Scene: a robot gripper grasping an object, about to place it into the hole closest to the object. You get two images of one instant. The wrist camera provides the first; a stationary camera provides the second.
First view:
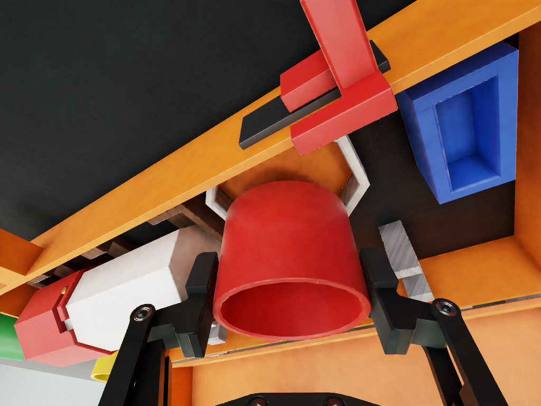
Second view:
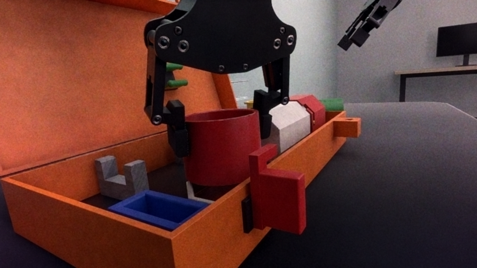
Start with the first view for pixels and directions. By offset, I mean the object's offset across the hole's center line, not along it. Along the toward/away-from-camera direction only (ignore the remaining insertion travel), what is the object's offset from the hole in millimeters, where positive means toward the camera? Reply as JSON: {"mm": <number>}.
{"mm": -16.5}
